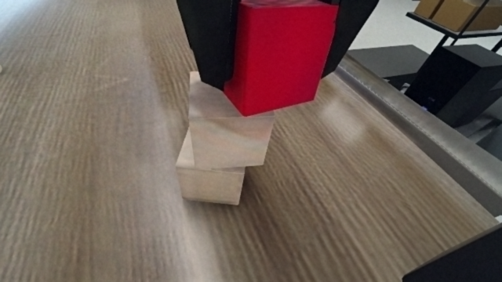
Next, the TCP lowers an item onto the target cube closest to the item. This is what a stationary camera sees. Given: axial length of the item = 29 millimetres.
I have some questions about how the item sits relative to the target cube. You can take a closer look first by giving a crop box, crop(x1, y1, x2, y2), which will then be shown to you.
crop(120, 0, 370, 250)
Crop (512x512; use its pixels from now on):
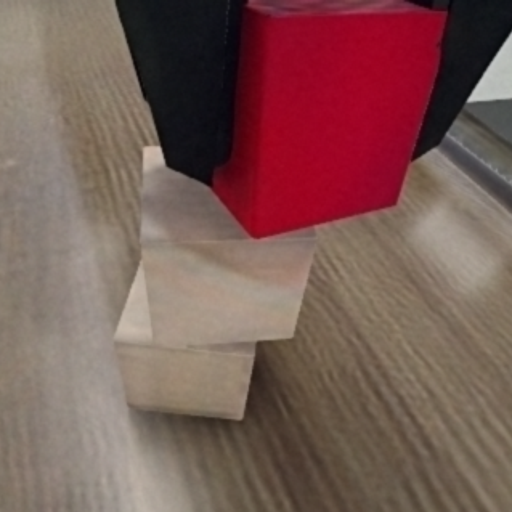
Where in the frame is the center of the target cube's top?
(224, 186)
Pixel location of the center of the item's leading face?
(288, 182)
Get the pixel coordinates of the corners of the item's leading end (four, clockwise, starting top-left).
(186, 160), (312, 140), (399, 205), (253, 241)
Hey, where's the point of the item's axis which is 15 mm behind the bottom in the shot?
(297, 97)
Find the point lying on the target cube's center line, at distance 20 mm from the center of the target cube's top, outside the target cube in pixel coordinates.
(229, 77)
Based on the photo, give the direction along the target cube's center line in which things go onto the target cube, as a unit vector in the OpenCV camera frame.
[-0.11, 0.67, 0.74]
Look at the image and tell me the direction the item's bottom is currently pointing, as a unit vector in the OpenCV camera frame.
[-0.07, 0.75, 0.66]
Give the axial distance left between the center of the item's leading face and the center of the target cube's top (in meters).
0.0029
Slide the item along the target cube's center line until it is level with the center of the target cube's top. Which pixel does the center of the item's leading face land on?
(286, 194)
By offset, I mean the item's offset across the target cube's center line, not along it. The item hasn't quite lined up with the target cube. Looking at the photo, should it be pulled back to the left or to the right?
It should be pulled back to the left.
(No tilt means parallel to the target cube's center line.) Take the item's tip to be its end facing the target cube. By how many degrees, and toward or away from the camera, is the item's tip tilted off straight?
7 degrees, toward the camera.
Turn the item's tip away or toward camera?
away
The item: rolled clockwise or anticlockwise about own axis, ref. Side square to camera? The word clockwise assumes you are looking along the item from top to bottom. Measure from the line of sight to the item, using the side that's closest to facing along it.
Anticlockwise
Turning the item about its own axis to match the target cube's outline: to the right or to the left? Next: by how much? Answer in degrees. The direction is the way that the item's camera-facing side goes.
18° left
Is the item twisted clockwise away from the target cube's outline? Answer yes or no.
No
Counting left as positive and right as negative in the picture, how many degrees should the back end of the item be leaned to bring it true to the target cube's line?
-3°
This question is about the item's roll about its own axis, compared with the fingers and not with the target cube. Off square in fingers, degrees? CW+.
-10°
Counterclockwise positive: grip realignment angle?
-10°
